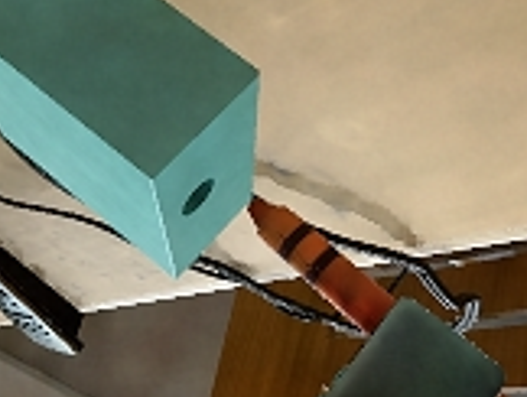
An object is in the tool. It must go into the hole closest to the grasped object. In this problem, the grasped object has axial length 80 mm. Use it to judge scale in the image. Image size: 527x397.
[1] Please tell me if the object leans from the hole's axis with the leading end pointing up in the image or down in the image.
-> up
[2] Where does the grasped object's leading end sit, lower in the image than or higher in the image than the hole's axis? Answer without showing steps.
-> higher
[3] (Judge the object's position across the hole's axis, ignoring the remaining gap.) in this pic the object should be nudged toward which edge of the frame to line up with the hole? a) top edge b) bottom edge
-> b
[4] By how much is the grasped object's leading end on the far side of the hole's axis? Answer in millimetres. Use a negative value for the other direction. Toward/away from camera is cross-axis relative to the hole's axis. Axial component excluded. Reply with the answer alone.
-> 0.1
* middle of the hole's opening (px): (198, 197)
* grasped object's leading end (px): (251, 203)
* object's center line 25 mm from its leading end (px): (352, 292)
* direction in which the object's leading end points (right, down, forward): [-0.73, -0.64, 0.23]
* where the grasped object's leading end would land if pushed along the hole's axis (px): (216, 175)
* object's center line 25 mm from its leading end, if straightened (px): (357, 286)
